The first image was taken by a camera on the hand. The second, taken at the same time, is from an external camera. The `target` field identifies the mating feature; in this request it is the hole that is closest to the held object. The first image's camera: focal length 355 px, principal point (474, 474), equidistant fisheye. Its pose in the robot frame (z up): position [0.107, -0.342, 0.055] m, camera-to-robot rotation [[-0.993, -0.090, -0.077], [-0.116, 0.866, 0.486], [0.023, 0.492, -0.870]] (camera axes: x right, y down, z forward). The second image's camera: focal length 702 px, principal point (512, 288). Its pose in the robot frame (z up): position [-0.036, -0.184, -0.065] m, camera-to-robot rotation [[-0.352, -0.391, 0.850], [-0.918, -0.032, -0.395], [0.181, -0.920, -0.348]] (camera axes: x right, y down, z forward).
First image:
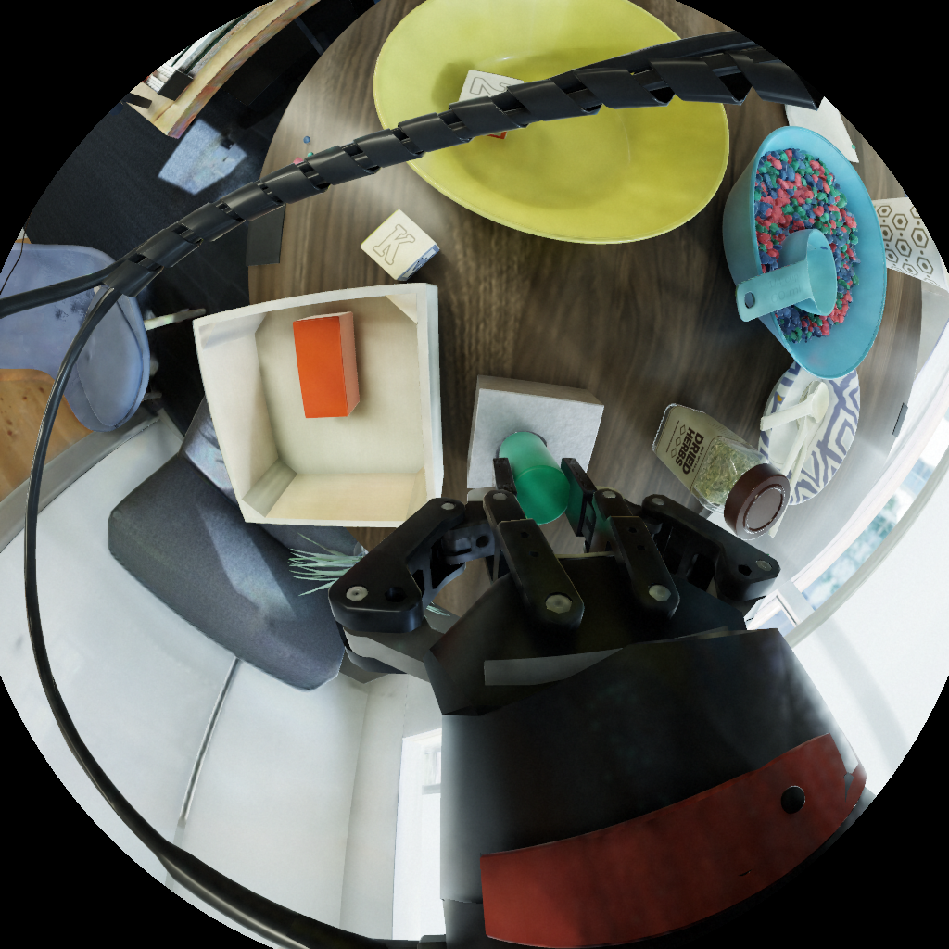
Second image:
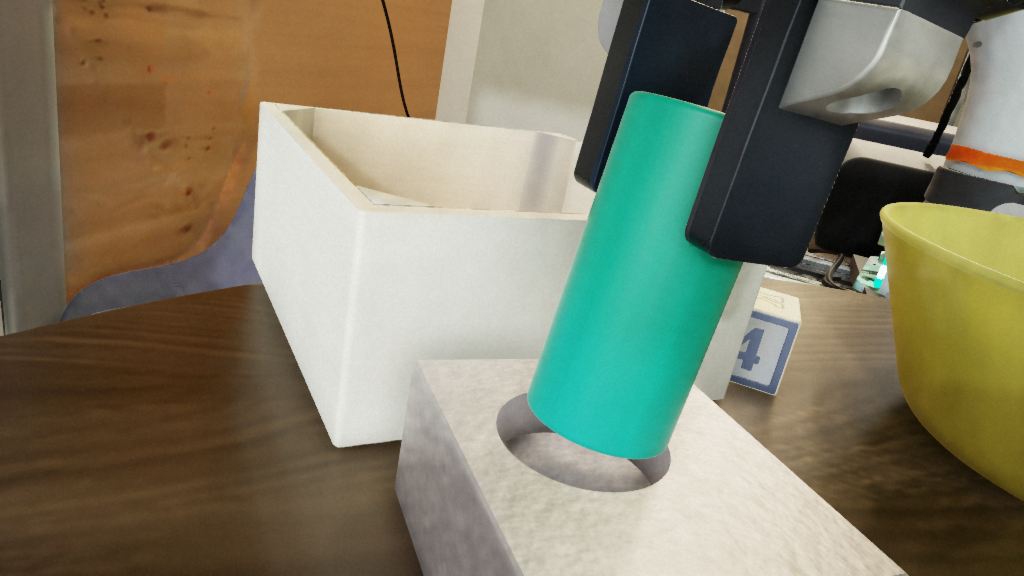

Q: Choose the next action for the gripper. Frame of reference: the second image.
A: Tilt the held object's tail end 5 degrees to the left and 7 degrees toward the viewer, pivoting on its leading end. Shift the held object 2.4 mm toward the viewer. Then guide it straight in.
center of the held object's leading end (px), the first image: (522, 454)
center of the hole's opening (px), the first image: (523, 456)
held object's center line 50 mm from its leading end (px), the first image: (535, 487)
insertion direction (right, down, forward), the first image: [-0.02, -0.49, 0.87]
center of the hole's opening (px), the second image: (583, 435)
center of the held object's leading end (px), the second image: (595, 420)
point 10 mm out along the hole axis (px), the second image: (594, 389)
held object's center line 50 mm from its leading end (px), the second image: (687, 170)
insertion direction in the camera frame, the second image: [-0.18, 0.92, 0.35]
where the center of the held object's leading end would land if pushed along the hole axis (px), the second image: (592, 431)
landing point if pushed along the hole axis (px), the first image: (522, 452)

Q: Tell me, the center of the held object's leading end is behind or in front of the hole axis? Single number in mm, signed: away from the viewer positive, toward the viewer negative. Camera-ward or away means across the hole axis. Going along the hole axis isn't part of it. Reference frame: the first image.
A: -2.9

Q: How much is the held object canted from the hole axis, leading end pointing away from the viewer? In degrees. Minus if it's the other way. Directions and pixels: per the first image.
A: +9

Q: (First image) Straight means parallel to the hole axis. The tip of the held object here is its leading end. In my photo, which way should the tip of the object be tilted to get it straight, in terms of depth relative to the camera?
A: Toward the camera
